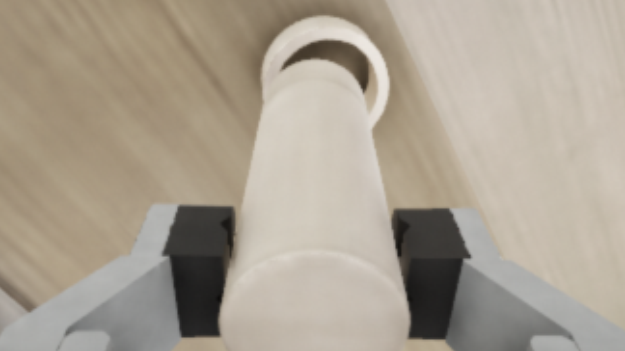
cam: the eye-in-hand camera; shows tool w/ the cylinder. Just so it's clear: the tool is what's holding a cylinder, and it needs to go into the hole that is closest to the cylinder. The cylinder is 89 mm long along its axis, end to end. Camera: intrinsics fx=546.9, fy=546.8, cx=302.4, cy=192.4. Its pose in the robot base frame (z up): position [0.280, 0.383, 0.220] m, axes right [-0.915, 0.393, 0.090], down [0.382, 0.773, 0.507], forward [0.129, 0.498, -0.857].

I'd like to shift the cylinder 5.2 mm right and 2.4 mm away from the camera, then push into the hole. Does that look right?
Not yet. Swing the cylinder's rear end 6° right, pivoting on its leading end. Then make that move, and slide it straight in.
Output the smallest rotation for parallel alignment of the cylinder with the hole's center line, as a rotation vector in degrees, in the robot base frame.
[-2, -5, 0]
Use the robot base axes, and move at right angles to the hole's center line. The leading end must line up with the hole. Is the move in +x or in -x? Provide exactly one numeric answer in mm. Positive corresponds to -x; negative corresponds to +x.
5.0
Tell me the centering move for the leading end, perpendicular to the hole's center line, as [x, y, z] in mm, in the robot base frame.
[-5.0, 2.9, 0.0]
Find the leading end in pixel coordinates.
x=314, y=108
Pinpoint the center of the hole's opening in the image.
x=326, y=91
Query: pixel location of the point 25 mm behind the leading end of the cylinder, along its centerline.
x=314, y=145
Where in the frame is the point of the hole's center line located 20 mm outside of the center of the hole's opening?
x=335, y=116
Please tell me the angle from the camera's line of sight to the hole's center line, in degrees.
22
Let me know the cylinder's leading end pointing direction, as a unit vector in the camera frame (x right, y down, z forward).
[0.01, -0.51, 0.86]
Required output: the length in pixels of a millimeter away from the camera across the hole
3.0
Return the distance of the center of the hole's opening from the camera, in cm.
17.6 cm
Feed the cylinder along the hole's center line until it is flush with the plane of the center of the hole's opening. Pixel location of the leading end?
x=308, y=90
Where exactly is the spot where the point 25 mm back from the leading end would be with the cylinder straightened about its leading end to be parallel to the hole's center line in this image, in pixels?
x=324, y=145
